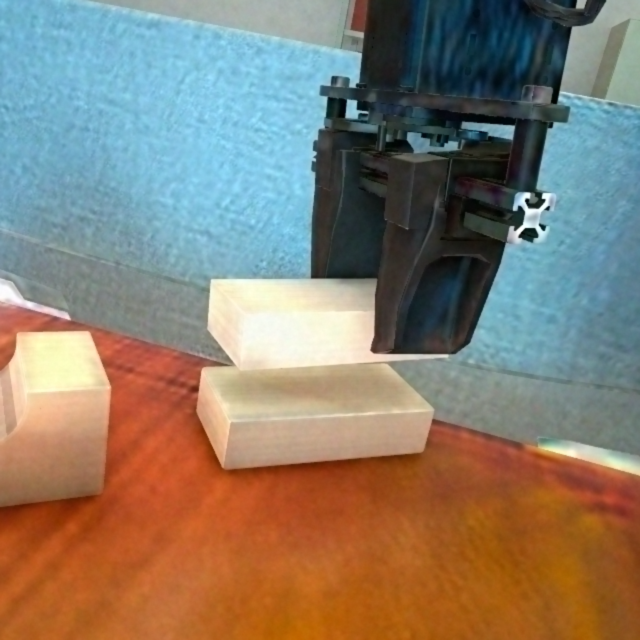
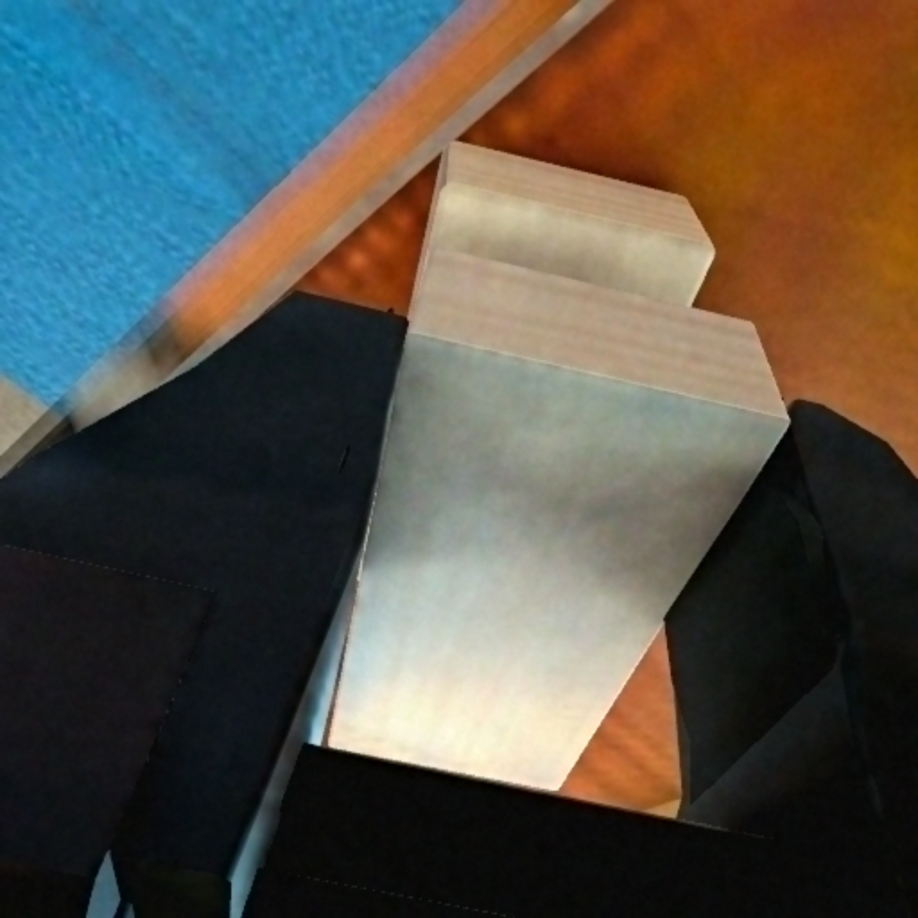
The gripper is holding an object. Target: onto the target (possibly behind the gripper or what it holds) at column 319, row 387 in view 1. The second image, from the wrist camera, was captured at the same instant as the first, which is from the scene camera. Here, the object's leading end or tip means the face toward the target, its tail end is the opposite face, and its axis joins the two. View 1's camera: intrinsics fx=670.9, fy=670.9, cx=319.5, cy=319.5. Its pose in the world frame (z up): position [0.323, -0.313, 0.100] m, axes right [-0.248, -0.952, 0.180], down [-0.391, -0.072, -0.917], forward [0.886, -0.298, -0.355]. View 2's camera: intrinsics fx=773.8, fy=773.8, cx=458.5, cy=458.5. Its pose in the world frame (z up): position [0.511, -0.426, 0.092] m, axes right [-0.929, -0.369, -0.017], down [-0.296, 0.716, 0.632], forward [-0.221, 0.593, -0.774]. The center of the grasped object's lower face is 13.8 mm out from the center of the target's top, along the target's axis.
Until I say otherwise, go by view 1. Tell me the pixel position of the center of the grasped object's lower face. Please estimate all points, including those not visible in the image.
(328, 343)

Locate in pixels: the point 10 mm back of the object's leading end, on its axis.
(332, 309)

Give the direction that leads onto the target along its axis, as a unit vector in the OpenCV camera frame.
[-0.18, 0.92, 0.35]

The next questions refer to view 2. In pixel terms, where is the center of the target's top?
(506, 445)

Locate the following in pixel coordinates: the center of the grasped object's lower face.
(509, 520)

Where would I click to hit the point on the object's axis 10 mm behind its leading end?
(504, 589)

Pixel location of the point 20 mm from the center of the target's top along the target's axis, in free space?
(511, 562)

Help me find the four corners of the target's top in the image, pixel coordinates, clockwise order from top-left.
(438, 179), (724, 246), (549, 617), (353, 585)

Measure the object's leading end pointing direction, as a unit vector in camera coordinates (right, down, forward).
[0.09, -0.65, 0.76]

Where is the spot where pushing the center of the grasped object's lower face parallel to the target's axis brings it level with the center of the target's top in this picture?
(505, 444)

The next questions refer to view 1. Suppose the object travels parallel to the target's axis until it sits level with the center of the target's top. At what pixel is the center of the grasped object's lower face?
(319, 387)

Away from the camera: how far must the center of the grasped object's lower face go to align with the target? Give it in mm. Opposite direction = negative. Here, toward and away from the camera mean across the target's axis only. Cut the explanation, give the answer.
-0.1

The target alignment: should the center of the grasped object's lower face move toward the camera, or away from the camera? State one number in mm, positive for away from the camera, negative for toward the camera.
-0.1

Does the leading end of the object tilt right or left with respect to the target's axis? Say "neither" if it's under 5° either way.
neither

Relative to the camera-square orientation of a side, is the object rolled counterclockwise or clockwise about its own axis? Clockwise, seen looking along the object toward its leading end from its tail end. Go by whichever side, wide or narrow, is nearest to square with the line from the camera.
Counterclockwise

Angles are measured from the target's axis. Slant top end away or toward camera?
toward

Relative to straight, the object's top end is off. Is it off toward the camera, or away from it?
away

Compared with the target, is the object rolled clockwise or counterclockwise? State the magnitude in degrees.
Counterclockwise, 1°
